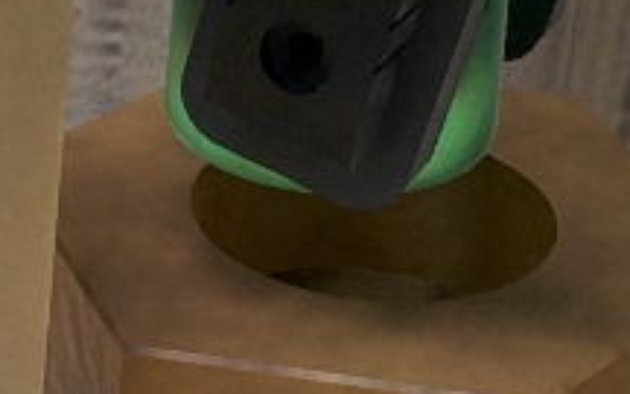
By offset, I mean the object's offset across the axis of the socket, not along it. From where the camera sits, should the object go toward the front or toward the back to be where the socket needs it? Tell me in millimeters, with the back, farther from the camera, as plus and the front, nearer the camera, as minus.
+4.2 mm
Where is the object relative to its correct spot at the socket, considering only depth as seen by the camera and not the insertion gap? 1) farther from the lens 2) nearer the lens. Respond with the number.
2
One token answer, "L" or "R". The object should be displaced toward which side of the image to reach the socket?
R
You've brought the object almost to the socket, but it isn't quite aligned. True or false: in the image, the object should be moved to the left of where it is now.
False
